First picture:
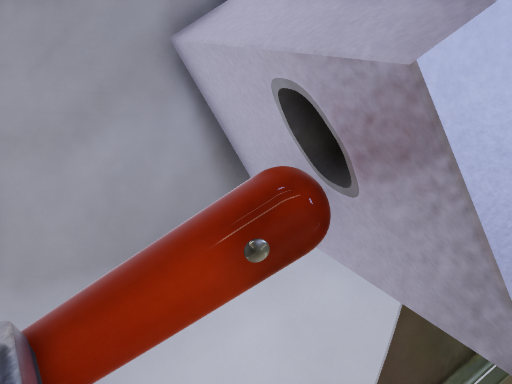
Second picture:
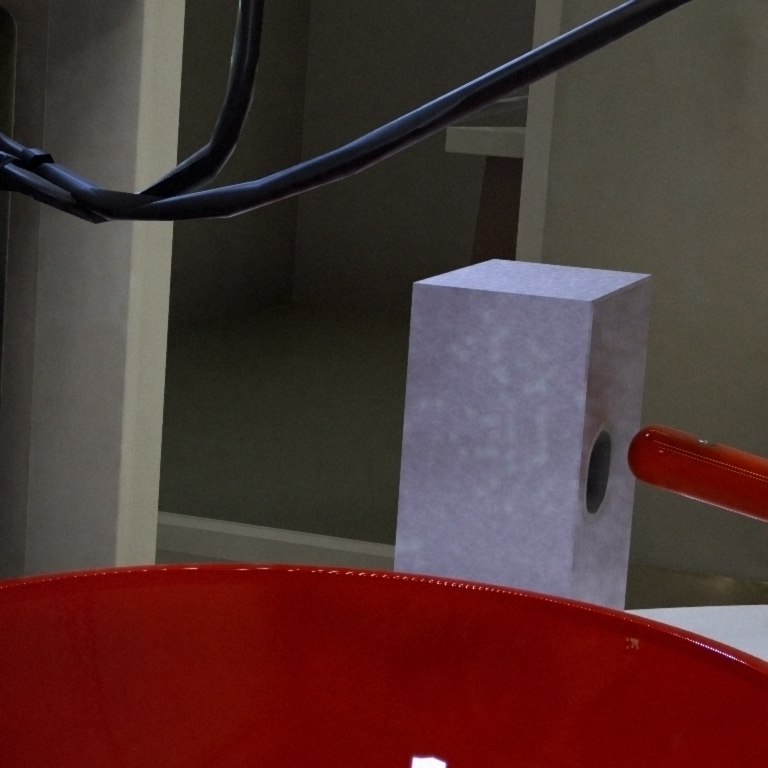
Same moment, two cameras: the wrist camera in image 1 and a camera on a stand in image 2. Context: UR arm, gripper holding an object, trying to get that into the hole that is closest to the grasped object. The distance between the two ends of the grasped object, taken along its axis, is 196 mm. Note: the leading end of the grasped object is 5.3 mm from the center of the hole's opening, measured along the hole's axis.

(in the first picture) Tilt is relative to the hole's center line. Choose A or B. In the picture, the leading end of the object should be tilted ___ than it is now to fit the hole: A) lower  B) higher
B
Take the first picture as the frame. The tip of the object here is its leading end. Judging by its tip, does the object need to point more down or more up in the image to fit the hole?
up
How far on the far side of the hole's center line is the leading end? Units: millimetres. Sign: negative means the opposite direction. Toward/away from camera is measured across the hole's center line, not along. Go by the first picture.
-2
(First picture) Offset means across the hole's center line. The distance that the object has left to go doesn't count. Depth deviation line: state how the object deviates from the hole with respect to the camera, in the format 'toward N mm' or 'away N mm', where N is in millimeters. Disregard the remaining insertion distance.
toward 2 mm
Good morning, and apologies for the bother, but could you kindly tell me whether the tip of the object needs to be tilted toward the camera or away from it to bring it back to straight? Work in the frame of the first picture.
Away
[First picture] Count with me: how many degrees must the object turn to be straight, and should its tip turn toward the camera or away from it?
11 degrees, away from the camera.
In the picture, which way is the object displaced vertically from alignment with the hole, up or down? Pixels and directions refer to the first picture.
Down
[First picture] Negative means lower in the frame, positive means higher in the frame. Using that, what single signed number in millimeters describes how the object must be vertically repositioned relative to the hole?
+9 mm
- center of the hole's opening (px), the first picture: (314, 139)
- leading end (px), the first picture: (322, 188)
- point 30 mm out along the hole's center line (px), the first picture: (190, 229)
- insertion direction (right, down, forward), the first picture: [0.79, -0.58, 0.21]
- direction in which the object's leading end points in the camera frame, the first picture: [0.85, -0.53, 0.01]
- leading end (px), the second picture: (629, 445)
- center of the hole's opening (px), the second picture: (598, 472)
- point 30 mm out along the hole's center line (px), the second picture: (728, 489)
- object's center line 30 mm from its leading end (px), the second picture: (754, 487)
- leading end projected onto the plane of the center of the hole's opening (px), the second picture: (607, 442)
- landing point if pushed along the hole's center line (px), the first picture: (343, 172)
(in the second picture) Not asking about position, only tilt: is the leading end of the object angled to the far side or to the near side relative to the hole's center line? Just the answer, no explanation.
near side
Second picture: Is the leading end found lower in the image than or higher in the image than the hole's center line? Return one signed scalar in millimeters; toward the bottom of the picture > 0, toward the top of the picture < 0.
-7
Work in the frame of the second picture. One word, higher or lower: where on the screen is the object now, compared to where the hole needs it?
higher
